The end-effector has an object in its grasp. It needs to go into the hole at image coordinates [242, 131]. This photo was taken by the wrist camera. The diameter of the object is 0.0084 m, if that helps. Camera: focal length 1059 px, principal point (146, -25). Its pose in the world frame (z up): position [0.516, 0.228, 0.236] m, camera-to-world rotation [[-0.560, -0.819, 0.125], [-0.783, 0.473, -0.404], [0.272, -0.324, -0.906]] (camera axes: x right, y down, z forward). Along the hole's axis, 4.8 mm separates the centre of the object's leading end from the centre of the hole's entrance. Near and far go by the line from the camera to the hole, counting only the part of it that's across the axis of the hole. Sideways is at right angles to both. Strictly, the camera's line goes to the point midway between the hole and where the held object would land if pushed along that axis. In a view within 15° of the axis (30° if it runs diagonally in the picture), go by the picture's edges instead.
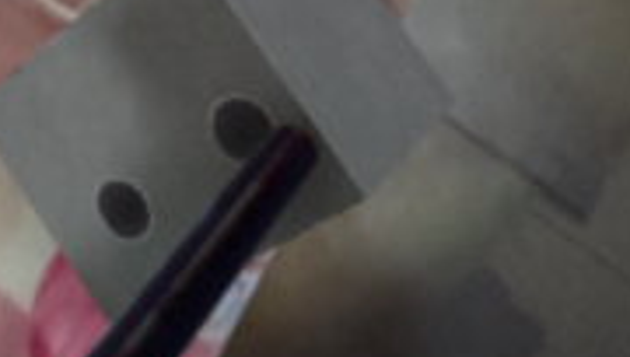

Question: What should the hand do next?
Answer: Tilt the object's rear end 7 degrees toward the top of the picture, pivoting on its leading end. Shift the object 7 mm toward the top of the picture and 9 mm to the far side. Then push it straight in.
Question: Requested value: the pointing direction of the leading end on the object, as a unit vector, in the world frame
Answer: [0.12, -0.87, -0.48]
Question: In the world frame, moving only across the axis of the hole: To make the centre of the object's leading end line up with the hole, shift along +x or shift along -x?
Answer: +x
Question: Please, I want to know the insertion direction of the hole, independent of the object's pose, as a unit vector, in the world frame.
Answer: [0.00, -0.87, -0.50]
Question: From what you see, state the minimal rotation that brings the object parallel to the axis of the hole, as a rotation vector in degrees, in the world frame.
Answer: [1, 3, -6]
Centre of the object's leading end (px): (292, 149)
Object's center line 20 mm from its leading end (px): (236, 223)
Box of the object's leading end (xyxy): [266, 124, 319, 174]
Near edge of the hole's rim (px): (264, 112)
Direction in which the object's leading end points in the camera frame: [0.48, -0.35, 0.80]
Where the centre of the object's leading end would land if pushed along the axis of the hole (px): (306, 137)
